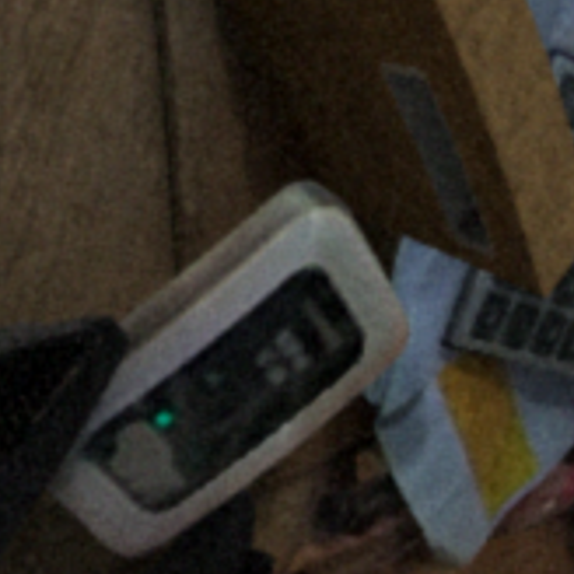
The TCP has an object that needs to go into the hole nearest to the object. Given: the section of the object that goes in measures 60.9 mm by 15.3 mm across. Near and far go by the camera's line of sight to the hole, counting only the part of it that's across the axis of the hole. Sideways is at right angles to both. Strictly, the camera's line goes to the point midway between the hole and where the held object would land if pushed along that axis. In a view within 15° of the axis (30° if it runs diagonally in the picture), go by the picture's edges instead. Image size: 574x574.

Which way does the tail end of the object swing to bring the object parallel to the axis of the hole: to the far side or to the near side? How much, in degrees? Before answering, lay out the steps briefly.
If it were straight, the object would be seen about 71° from end-on
It's seen about 79° from end-on
Its tail end leans 79 - 71 = 8° to the far side, so its leading end points to the near side
=> near side, 8°

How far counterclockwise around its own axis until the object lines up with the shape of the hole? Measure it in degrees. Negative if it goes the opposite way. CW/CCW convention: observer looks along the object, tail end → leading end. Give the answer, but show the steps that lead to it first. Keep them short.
Across its leading end, its midline runs from [328, 185] to [403, 316]
Matched to the hole, that would run from [330, 186] to [401, 314]
So it's rolled about 2° counterclockwise
=> -2

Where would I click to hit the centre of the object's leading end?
[369, 254]

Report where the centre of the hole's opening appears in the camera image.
[442, 164]

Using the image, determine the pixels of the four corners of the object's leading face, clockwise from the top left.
[314, 176], [342, 194], [417, 326], [389, 304]

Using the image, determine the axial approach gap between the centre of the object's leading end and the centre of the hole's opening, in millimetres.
34.6 mm

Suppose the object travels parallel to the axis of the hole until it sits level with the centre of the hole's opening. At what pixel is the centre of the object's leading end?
[452, 163]

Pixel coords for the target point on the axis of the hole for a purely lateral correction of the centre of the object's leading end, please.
[360, 254]
